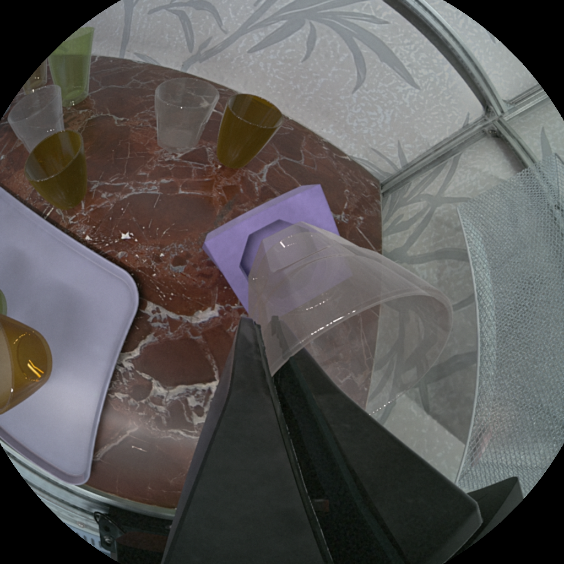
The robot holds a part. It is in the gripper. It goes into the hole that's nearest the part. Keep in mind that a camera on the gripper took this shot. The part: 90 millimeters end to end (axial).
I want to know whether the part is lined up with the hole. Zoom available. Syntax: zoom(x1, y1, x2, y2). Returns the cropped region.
zoom(160, 100, 460, 400)
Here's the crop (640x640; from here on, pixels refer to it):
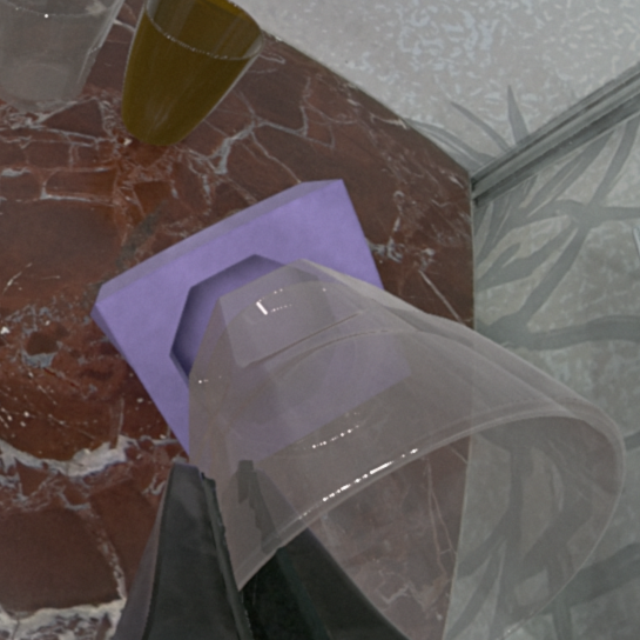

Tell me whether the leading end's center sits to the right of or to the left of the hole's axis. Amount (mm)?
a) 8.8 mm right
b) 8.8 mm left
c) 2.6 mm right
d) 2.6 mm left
d

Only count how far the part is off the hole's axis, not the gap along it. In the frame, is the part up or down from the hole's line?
It's up from the line in the frame.

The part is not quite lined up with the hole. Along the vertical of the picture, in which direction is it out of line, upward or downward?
Upward

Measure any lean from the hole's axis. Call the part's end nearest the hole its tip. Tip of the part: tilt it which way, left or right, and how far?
2° to the left

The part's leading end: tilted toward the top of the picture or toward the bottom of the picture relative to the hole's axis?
up

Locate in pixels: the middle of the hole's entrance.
[258, 343]

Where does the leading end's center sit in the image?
[296, 361]

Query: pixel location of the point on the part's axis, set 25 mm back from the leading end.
[323, 405]

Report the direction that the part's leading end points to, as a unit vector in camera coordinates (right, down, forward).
[-0.23, -0.51, 0.83]

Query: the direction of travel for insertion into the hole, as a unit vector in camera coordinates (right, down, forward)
[-0.26, -0.36, 0.90]

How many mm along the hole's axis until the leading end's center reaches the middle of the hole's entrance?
54.9 mm

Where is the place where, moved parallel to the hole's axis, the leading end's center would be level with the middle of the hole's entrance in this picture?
[252, 319]

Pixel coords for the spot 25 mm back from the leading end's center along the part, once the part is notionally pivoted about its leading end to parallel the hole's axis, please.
[327, 391]

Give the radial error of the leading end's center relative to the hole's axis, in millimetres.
10.9
